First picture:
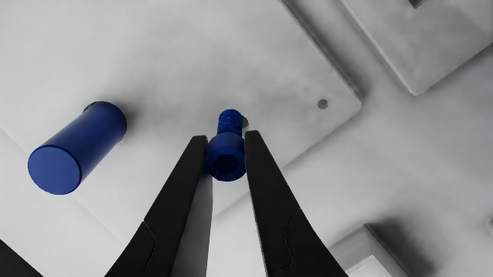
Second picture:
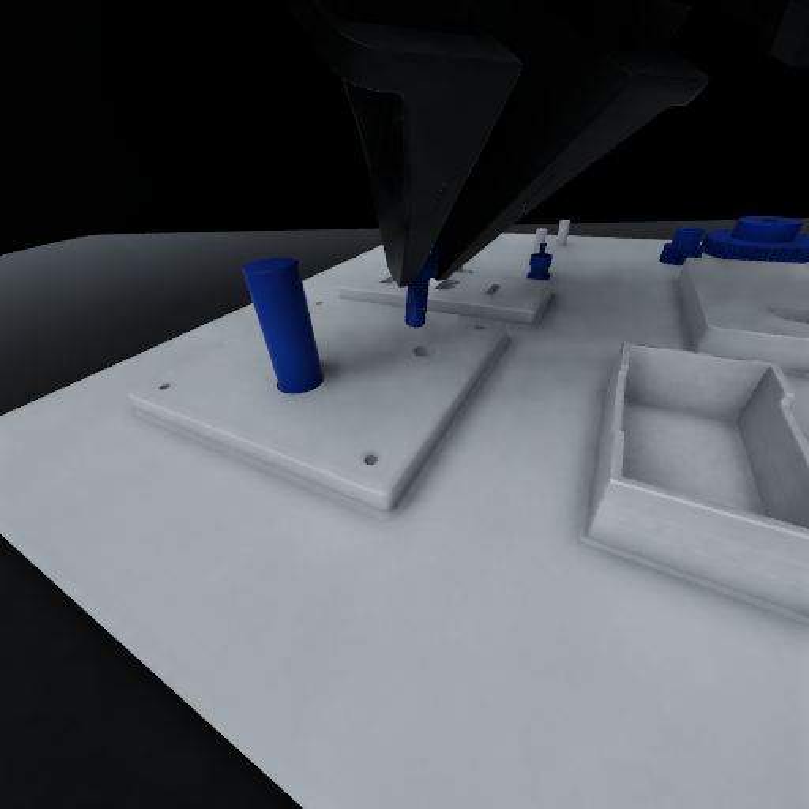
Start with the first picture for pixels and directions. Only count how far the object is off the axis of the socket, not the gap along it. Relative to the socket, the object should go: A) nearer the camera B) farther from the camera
B
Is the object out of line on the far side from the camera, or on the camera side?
On the camera side, 5.6 mm.
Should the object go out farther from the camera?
Yes
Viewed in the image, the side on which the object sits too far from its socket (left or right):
Left
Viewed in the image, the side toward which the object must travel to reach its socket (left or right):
Right
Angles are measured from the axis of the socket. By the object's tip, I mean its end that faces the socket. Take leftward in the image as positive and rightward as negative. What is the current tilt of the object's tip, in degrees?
6°
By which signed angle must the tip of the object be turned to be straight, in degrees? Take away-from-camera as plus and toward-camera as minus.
+8°
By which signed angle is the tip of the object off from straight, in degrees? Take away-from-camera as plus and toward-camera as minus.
-8°
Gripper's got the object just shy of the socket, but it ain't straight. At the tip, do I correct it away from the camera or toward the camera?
Away
